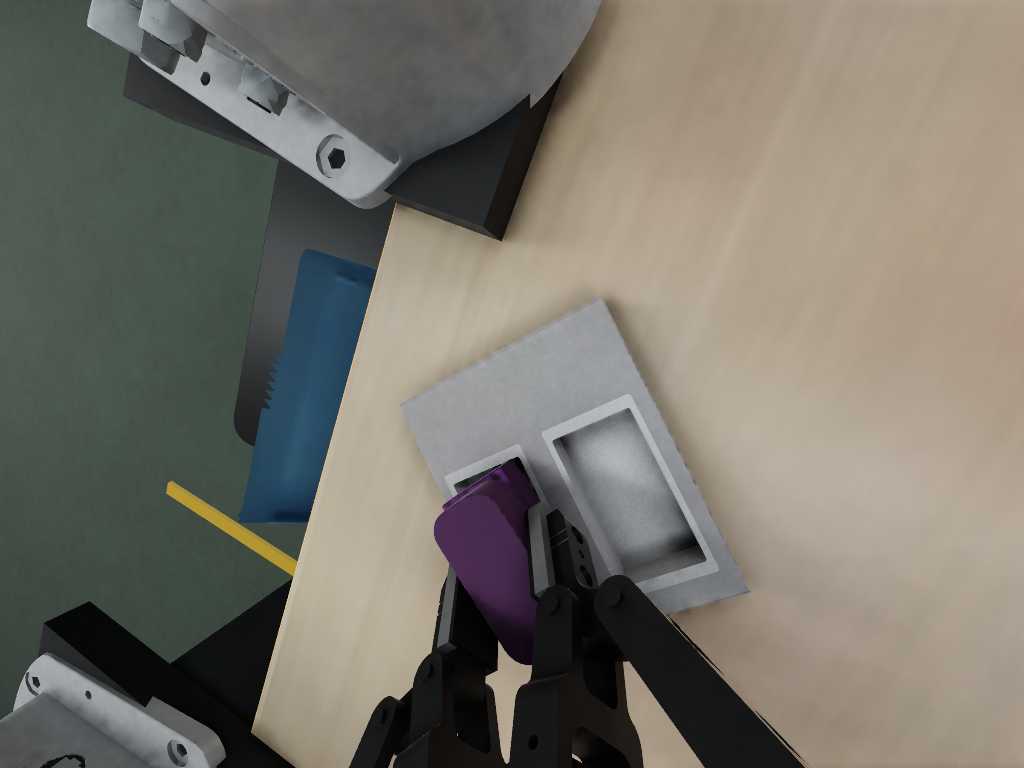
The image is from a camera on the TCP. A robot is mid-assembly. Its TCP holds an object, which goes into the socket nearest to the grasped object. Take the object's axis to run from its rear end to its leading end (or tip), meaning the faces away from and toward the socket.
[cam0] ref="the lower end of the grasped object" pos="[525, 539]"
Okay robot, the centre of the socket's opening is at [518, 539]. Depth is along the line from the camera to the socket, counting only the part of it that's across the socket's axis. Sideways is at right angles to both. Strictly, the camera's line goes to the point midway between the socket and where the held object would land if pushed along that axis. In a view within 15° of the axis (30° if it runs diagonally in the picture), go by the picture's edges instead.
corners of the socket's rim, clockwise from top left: [453, 484], [518, 455], [588, 597], [517, 619]
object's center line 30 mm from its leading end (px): [503, 576]
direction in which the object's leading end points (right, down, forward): [0.29, -0.06, 0.96]
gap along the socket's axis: 2.6 mm
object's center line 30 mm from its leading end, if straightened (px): [504, 579]
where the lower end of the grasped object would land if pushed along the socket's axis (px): [526, 536]

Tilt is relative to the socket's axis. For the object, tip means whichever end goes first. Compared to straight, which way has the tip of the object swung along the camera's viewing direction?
Away from the camera

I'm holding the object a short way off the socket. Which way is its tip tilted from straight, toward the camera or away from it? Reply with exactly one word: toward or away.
away

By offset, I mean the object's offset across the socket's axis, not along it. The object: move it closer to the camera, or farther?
Farther

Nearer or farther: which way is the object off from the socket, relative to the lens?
Nearer

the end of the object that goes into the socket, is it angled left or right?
right

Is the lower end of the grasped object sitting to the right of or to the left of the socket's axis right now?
right

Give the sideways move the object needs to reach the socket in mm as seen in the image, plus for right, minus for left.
-2.6 mm

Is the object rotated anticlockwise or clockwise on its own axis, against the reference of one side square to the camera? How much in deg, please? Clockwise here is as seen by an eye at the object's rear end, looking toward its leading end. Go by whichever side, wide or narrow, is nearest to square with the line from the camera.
clockwise, 24 degrees

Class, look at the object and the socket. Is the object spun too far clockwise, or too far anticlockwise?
anticlockwise
